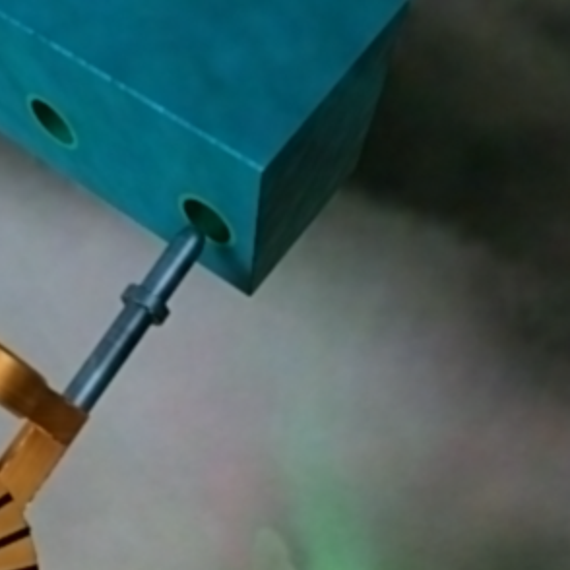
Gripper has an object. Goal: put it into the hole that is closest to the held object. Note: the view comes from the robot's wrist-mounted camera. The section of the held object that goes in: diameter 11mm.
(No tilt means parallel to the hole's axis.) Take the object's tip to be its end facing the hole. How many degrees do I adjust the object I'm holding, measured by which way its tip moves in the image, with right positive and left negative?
5°
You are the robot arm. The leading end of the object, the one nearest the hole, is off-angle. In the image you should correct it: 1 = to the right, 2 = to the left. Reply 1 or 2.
1
